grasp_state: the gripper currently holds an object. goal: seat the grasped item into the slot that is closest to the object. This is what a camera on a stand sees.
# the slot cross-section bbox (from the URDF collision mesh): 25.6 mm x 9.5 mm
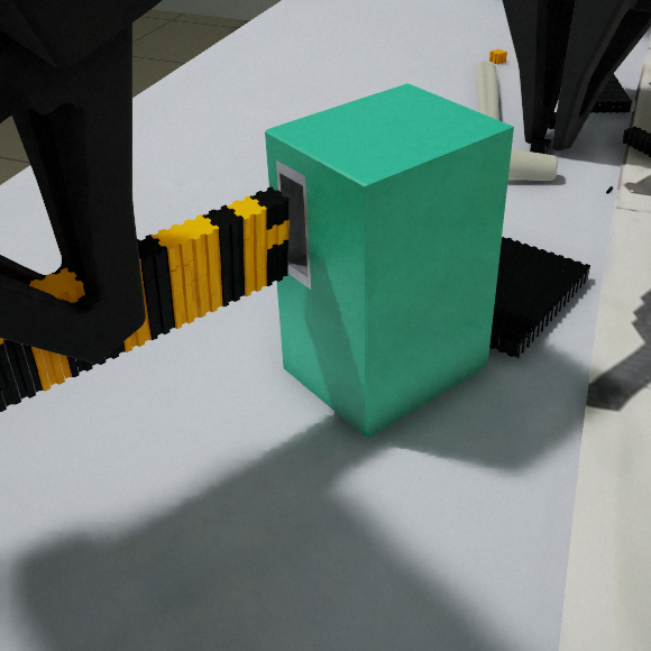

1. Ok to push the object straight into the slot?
Not yet. Roll the object 9 degrees counterclockwise, as seen from its back end. Then slide it straight in.
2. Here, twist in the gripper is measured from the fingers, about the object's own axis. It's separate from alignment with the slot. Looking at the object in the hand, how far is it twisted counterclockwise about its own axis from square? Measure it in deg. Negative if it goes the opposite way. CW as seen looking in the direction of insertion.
-8
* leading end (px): (281, 232)
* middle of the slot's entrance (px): (294, 226)
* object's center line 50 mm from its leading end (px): (89, 314)
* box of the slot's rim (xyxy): [279, 172, 307, 278]
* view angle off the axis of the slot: 61 degrees
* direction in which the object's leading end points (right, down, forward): [0.76, -0.40, 0.51]
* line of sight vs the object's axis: 62 degrees
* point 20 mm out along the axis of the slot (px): (224, 254)
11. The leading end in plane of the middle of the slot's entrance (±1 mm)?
no
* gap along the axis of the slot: 3.8 mm
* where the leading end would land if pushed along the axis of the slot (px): (294, 226)
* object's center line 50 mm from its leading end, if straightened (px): (87, 311)
